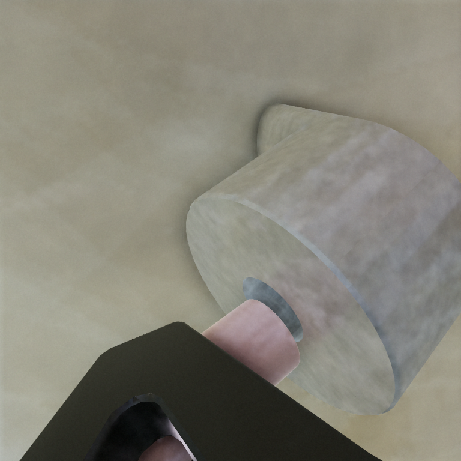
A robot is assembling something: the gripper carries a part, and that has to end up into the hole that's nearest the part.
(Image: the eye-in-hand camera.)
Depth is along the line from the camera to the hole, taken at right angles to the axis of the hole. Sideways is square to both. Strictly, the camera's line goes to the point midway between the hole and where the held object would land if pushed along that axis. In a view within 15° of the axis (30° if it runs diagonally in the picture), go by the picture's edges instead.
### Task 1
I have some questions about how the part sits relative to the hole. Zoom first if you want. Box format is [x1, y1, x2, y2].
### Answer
[200, 220, 380, 400]
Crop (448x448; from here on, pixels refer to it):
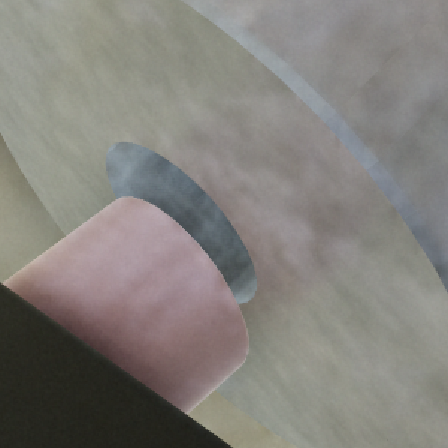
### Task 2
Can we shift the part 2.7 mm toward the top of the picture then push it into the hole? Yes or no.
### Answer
No. Swing the part's back end 5 degrees toward the bottom of the picture, pivoting on its leading end. Then make that move, and guide it straight in.
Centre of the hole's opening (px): (176, 223)
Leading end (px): (181, 276)
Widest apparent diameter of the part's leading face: 207 px
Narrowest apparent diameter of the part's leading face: 70 px
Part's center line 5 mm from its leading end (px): (124, 322)
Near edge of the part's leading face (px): (209, 251)
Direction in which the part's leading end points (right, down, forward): [0.78, -0.48, 0.40]
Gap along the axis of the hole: 2.5 mm
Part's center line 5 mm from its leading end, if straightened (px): (129, 328)
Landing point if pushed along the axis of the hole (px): (205, 252)
